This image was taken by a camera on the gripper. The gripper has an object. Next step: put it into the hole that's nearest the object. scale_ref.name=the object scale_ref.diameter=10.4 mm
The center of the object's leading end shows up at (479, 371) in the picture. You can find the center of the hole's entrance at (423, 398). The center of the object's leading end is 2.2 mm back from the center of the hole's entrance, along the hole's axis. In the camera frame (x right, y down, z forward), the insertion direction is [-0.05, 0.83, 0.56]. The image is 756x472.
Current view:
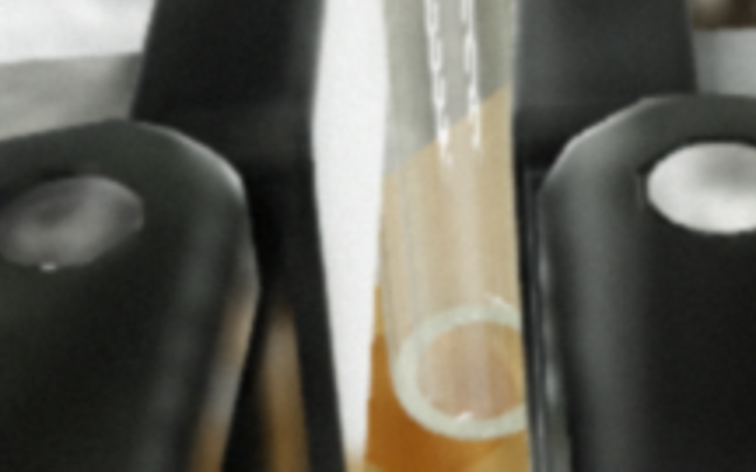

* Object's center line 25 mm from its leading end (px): (453, 58)
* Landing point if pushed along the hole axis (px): (478, 396)
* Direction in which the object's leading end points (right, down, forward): [0.03, 0.82, 0.57]

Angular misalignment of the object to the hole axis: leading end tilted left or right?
Right

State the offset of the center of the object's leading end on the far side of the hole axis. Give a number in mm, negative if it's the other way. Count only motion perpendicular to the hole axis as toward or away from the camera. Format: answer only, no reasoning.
0.2

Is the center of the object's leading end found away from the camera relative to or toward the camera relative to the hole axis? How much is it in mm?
Away, 0.2 mm
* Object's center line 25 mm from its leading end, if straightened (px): (493, 56)

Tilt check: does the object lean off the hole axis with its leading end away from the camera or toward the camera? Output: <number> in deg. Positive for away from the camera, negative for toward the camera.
0
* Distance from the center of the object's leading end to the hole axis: 3.3 mm
